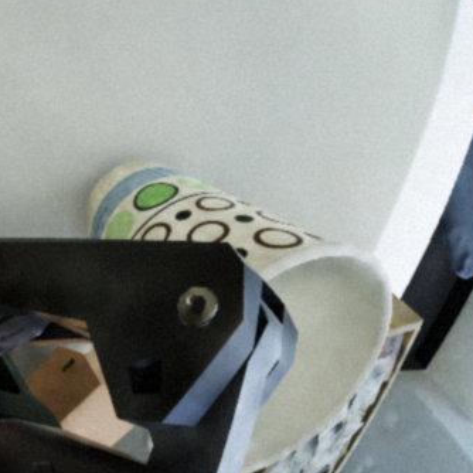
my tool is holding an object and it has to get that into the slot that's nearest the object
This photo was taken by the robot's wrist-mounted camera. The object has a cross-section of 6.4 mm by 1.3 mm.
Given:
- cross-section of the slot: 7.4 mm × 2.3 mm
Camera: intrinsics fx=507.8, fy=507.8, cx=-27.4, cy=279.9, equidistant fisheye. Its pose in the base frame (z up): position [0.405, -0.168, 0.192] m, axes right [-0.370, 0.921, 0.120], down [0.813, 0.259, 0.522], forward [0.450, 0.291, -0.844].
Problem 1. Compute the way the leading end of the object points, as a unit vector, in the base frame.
[0.27, 0.92, -0.30]
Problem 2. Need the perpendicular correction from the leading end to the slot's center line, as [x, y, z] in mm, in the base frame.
[12.8, -3.8, -3.2]
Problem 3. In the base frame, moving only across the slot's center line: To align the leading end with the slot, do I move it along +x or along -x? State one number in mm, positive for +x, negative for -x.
13
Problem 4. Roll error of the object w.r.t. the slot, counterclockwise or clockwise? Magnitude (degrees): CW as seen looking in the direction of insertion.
Hard to tell from this view: probably between 1° clockwise and 29° counterclockwise. A closer look or another angle would help.
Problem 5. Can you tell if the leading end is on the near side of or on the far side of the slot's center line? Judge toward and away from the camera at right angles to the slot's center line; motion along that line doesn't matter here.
near side
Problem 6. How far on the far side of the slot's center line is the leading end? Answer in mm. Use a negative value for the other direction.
-10
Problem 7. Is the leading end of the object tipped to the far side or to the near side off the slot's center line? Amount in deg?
Can't tell exactly from this view: probably between 16° to the near side and 17° to the far side. A closer look or another angle would help.
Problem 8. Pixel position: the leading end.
(90, 348)
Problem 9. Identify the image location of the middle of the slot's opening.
(68, 365)
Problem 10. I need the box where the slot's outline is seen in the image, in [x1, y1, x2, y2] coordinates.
[61, 357, 75, 373]
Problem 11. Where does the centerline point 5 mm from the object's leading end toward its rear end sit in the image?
(84, 345)
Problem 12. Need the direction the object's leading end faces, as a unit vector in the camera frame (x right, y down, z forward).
[0.71, 0.30, 0.64]
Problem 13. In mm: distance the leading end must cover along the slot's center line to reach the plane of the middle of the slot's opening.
1 mm
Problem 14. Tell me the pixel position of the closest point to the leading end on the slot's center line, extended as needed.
(66, 364)
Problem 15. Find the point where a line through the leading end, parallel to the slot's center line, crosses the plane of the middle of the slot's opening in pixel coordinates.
(92, 349)
